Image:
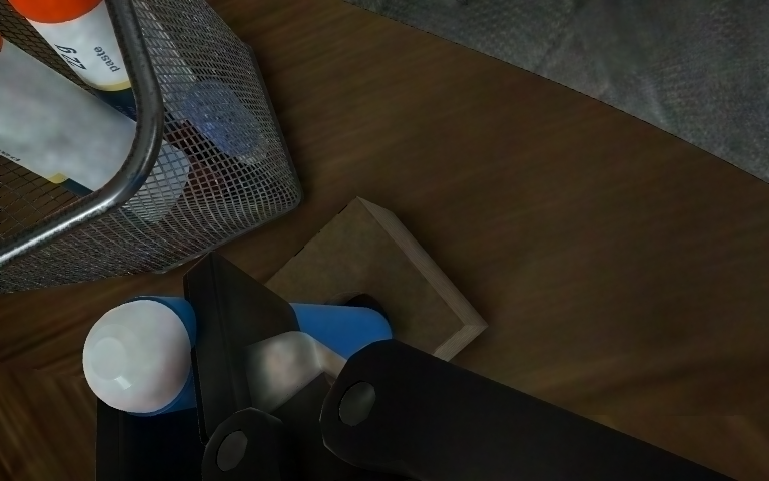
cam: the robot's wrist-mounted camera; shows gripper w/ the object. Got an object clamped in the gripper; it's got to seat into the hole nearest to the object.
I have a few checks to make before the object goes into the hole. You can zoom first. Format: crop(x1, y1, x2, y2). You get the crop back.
crop(250, 230, 470, 450)
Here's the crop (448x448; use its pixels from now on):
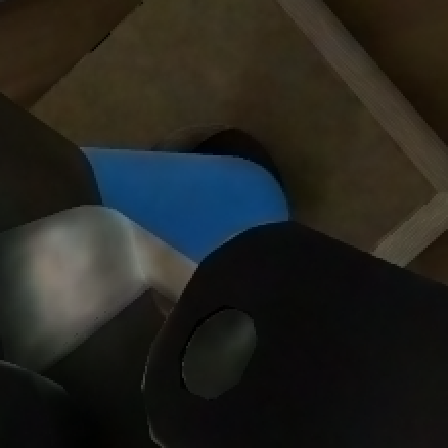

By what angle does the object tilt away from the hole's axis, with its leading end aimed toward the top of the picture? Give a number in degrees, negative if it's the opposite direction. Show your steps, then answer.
Leading end at (229, 220)
20 mm back along its center line: (173, 225)
If it were straight, that would be at (171, 222)
The difference has a component of 2.5 px toward the bottom of the picture
At about 8.29 px/mm, that's 2.5 / 8.29 = 0.3 mm
Its back end leans asin(0.3 / 20) = 1° that way, so its leading end points toward the top of the picture
Answer: +1

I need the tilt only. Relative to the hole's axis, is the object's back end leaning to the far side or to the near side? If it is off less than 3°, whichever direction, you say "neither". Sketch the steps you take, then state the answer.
If it were straight, the object would be seen about 21° from end-on
It's seen about 20° from end-on
Its back end leans 21 - 20 = 1° to the near side, so its leading end points to the far side
Answer: neither

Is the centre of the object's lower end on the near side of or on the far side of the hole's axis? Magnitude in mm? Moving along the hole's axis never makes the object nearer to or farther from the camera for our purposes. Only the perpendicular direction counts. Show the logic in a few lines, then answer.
Leading end at (229, 220), hole at (206, 205)
Gap along the axis ≈ 4.1 mm
Pushed straight in, it lands at (240, 220)
Its miss has a component of 33.2 px to the near side
Scale that way ≈ 6.84 px/mm
Offset = 33.2 / 6.84 = 4.9 mm
Answer: 4.9 mm to the near side

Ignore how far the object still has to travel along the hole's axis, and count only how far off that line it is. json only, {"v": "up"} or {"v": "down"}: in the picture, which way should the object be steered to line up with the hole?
{"v": "up"}

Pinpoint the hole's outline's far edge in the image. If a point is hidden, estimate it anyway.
(130, 207)

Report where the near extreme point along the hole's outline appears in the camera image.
(285, 203)

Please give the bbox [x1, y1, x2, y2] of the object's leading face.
[170, 156, 290, 285]
